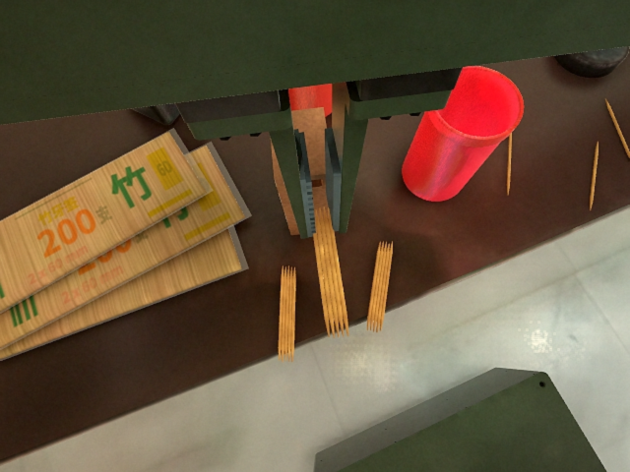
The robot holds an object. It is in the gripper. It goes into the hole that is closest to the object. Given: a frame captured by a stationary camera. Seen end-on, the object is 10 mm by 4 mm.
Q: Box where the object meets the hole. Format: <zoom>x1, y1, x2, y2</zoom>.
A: <zoom>250, 140, 370, 260</zoom>
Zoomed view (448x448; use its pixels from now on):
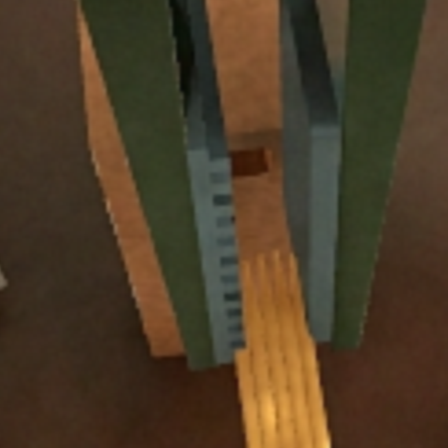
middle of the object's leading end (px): (259, 254)
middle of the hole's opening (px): (219, 166)
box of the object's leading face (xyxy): [226, 245, 293, 263]
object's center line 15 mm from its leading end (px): (275, 362)
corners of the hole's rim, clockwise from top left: (166, 159), (269, 146), (270, 173), (171, 185)
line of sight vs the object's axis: 66 degrees
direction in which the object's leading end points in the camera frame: [-0.13, -0.94, 0.33]
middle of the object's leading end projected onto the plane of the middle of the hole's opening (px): (247, 160)
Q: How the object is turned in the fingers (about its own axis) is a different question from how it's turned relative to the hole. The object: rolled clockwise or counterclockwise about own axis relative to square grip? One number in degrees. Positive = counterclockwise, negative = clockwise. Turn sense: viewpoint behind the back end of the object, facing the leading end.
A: 1
